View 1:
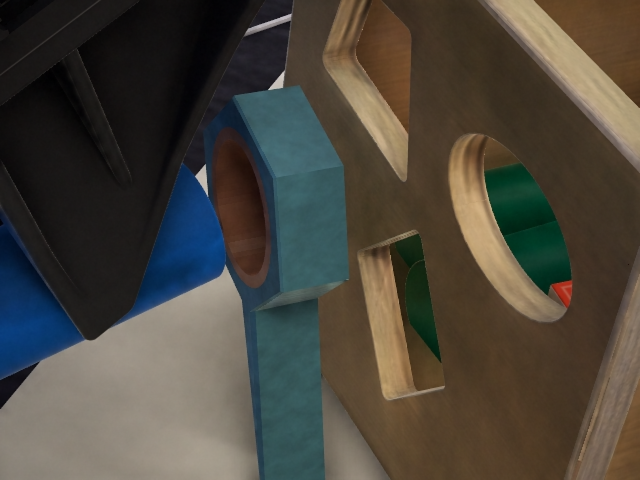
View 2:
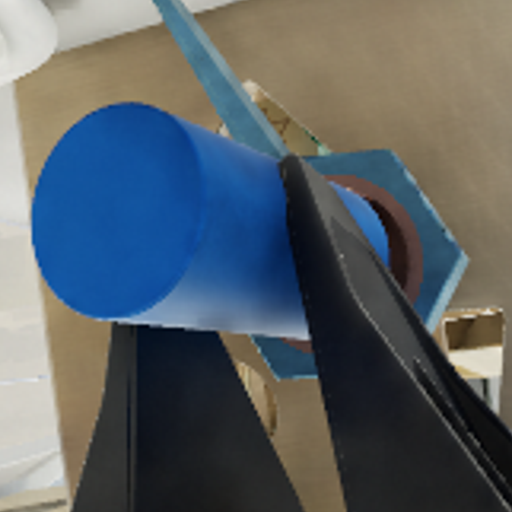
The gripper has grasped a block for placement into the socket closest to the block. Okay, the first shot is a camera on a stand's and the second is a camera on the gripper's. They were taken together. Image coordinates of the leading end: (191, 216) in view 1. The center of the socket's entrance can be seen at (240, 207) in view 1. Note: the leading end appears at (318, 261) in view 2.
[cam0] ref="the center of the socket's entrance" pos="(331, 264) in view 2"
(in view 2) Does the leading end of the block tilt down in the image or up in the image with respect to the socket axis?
down
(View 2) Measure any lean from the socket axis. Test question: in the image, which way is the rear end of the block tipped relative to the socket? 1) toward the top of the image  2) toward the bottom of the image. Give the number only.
1
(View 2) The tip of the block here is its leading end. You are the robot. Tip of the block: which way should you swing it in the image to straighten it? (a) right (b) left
b
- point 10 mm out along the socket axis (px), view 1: (198, 215)
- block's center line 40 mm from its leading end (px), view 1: (29, 288)
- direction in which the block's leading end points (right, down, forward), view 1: [0.82, -0.39, 0.42]
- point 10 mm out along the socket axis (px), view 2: (319, 262)
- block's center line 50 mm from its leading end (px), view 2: (157, 220)
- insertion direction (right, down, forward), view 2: [0.24, 0.06, 0.97]
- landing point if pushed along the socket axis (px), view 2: (331, 264)
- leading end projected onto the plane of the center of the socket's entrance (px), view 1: (240, 207)
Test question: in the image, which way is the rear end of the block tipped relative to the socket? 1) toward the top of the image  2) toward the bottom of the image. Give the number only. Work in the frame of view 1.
2
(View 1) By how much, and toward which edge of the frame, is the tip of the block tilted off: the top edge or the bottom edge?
13° toward the top edge
